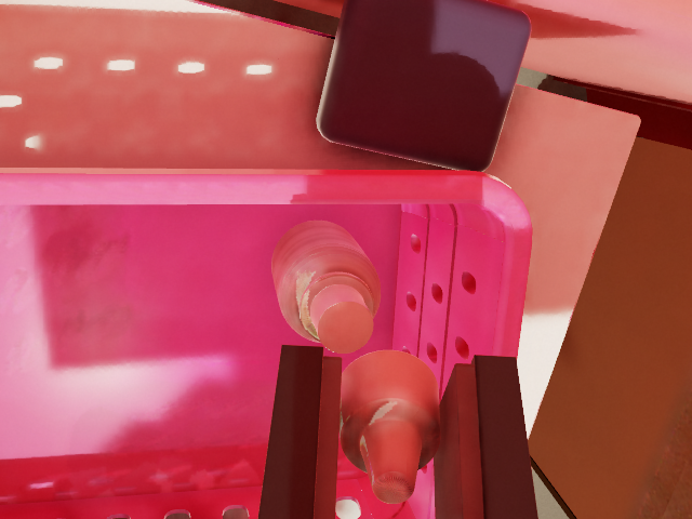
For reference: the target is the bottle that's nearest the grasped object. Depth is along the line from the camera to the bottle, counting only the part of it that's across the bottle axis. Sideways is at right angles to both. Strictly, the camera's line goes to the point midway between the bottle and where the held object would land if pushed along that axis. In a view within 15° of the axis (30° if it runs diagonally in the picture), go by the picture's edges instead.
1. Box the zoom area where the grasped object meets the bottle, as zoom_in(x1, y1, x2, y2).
zoom_in(220, 189, 550, 519)
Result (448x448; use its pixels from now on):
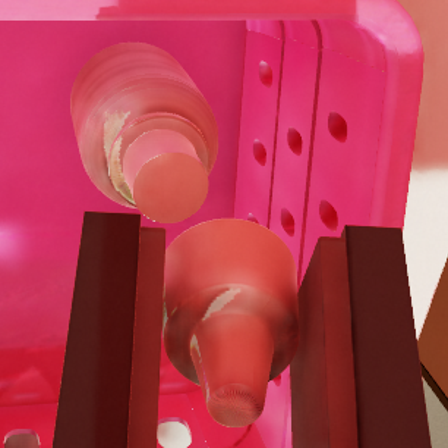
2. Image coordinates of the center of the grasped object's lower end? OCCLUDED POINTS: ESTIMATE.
(227, 273)
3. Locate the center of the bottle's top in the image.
(171, 188)
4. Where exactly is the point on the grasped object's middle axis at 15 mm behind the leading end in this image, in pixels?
(231, 347)
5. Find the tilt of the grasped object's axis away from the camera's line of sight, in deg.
36.7
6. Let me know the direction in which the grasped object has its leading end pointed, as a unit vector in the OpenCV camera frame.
[0.01, -0.45, 0.89]
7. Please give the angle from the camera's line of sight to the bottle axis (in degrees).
26.2
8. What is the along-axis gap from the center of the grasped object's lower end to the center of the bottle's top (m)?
0.0308
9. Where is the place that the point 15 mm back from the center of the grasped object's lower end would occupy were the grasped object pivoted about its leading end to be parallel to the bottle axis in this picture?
(255, 332)
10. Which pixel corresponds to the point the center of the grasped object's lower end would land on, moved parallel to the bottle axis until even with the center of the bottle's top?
(183, 184)
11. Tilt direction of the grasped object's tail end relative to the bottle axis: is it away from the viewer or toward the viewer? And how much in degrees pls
2.9 deg away
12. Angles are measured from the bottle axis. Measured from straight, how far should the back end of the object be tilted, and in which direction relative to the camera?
2.9°, toward the camera
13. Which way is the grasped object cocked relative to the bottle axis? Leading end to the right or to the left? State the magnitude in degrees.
13.5 deg right
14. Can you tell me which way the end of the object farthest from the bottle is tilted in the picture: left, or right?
Left
